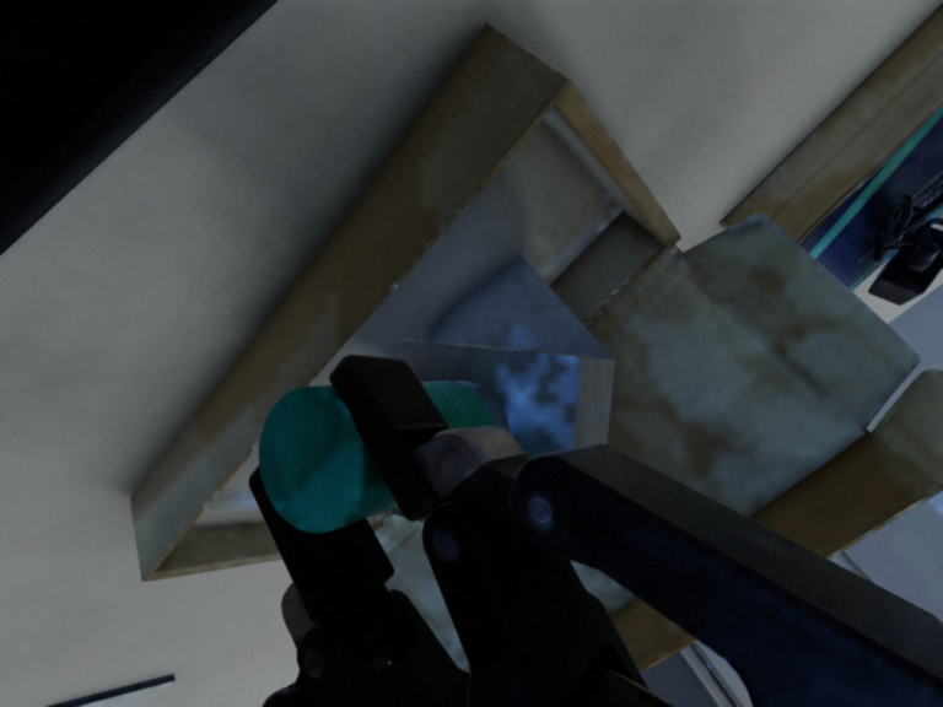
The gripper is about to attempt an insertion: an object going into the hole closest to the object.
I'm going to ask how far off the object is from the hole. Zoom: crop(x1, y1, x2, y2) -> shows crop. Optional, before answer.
crop(240, 300, 540, 600)
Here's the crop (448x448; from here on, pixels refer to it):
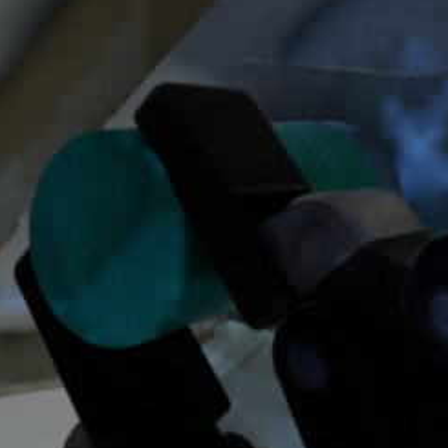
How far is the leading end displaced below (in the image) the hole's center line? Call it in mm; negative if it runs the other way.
-0.7
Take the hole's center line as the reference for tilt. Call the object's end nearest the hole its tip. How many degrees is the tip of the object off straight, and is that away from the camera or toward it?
3°, toward the camera
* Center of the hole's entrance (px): (332, 194)
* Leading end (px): (313, 195)
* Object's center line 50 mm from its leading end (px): (148, 230)
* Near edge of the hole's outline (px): (400, 179)
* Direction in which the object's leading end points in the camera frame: [0.47, 0.02, 0.88]
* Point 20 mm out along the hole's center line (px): (288, 204)
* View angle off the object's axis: 31°
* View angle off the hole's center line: 26°
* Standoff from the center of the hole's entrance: 8.1 mm
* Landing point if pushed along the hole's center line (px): (330, 191)
